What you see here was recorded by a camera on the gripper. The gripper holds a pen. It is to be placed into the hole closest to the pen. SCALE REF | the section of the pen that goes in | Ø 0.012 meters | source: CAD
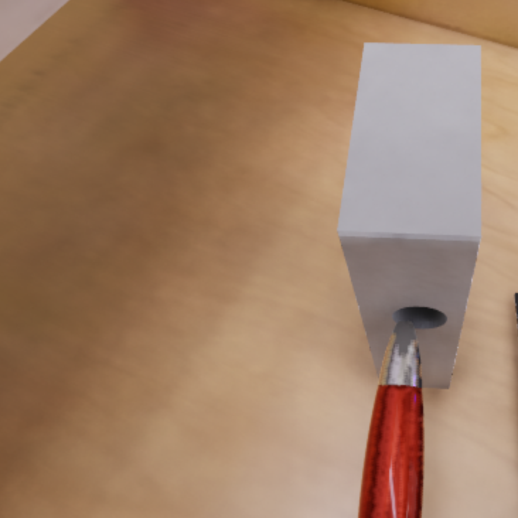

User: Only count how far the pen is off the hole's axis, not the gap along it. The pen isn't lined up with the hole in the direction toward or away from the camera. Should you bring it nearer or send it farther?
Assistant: Farther
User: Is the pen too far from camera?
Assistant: No
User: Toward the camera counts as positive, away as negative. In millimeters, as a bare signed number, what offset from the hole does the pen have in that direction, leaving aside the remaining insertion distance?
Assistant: 3
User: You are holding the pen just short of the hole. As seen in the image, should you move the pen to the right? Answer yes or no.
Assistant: Yes
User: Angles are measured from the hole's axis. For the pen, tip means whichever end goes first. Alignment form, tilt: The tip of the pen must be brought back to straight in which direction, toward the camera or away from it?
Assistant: The tip must be brought back 7° away from the camera.
